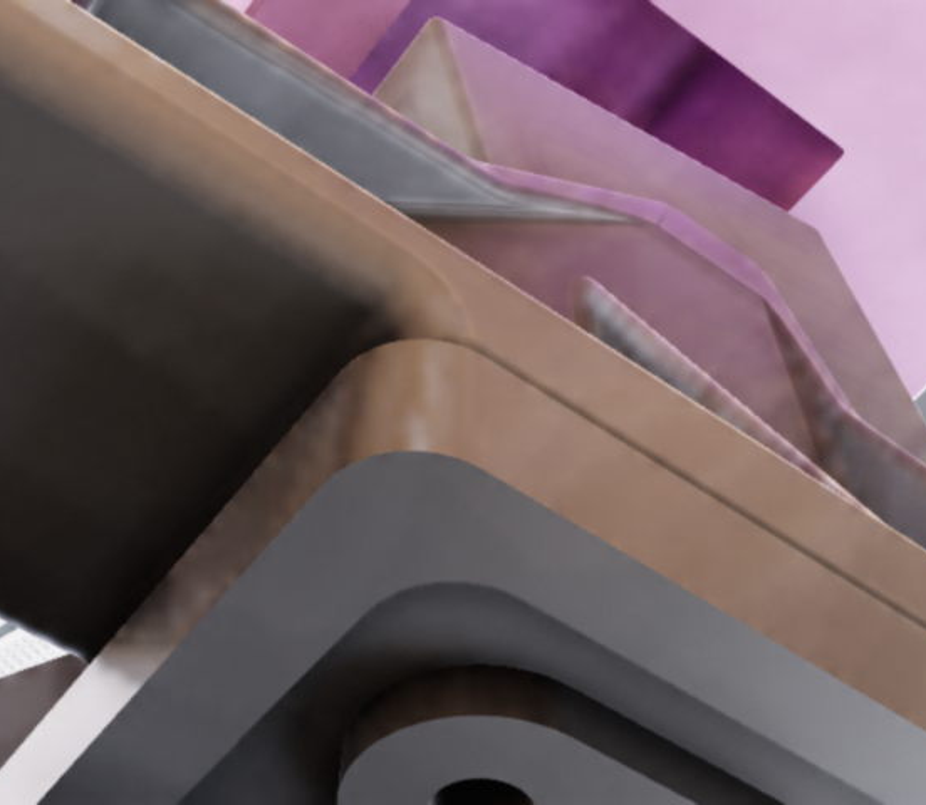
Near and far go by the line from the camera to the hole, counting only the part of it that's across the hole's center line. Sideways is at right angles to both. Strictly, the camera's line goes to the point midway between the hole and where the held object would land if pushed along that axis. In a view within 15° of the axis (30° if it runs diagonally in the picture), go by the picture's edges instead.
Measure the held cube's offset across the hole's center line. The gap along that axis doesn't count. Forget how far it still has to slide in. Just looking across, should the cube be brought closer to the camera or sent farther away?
closer
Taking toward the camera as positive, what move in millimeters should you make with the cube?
3.0 mm
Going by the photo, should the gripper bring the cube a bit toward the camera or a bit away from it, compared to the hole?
A bit toward the camera, 3.0 mm.
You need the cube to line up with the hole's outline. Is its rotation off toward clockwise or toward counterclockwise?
It's off toward counterclockwise.
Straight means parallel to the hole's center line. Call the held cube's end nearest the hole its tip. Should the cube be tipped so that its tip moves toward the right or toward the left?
Its tip should move toward the left.
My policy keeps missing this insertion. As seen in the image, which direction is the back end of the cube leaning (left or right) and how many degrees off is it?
Left, 6 degrees
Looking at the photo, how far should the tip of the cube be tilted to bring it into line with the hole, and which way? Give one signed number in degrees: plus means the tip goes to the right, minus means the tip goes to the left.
-6°
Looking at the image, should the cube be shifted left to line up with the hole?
No
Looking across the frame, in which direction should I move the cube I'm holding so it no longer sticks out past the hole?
To the right.
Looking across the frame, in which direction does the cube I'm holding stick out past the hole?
To the left.
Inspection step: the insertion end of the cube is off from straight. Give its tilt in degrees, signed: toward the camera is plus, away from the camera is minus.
3°
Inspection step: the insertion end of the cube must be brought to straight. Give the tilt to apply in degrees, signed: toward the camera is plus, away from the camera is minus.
-3°
